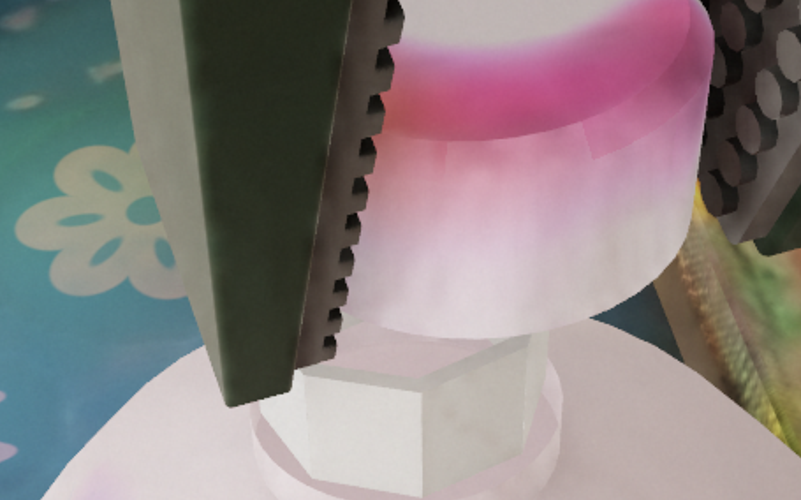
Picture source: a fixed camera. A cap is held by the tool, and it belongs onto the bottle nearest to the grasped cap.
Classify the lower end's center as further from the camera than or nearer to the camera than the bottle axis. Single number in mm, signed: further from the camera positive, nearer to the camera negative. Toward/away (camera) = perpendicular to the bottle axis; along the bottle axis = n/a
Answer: -3.1
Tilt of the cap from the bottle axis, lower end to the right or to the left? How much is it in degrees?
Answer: 0°
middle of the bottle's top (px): (398, 288)
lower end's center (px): (474, 207)
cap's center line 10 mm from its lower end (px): (477, 95)
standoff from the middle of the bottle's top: 10.6 mm
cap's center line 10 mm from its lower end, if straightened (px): (477, 95)
